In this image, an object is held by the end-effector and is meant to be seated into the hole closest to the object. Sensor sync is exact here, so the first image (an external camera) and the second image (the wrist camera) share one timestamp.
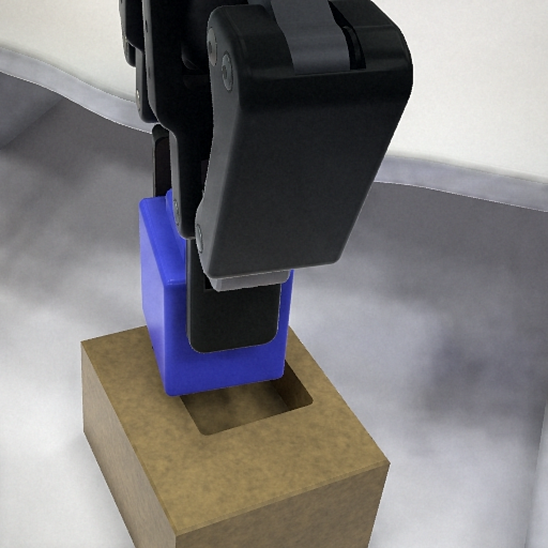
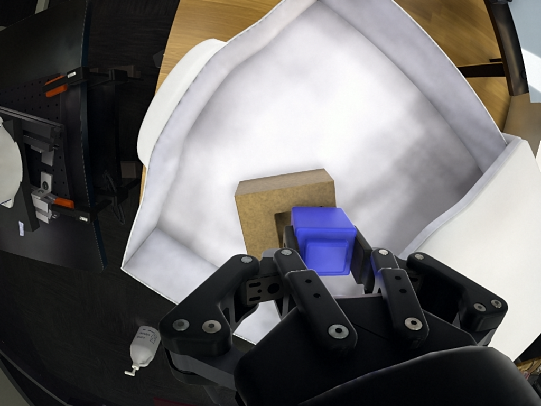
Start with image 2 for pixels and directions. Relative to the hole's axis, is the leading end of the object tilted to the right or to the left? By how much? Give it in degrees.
Right, 0.7°
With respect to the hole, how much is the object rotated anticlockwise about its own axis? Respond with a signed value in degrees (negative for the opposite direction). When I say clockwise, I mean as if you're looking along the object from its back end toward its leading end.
-10.2
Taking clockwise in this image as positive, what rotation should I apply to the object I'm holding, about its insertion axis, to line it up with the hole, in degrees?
-10.2°
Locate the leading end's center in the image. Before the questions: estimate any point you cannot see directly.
(315, 227)
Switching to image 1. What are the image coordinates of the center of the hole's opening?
(231, 373)
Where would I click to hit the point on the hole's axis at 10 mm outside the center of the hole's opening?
(234, 345)
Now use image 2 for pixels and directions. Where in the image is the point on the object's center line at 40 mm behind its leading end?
(324, 254)
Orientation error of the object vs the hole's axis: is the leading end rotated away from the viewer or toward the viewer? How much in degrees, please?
Away, 3.1°
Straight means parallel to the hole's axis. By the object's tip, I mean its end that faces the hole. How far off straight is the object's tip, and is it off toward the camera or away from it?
3.1°, away from the camera
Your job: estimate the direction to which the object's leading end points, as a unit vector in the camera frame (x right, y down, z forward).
[0.02, -0.31, 0.95]
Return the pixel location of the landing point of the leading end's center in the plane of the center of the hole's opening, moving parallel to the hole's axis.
(314, 225)
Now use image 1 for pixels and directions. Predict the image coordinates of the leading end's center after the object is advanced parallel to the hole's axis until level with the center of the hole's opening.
(209, 351)
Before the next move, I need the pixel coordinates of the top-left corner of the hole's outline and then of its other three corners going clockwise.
(150, 344), (255, 317), (315, 403), (202, 437)
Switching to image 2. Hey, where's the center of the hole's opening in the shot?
(301, 230)
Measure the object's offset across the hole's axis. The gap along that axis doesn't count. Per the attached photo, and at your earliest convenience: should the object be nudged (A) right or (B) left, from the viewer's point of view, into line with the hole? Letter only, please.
B
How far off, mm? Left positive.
-10.0 mm
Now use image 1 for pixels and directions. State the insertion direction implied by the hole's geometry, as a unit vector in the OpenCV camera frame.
[-0.10, 0.78, 0.61]
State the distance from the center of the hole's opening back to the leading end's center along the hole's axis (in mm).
3.1 mm
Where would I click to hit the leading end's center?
(210, 343)
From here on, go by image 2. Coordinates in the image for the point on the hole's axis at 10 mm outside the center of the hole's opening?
(303, 236)
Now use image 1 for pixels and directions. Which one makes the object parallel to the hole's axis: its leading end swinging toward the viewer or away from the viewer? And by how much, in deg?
Toward, 2.4°
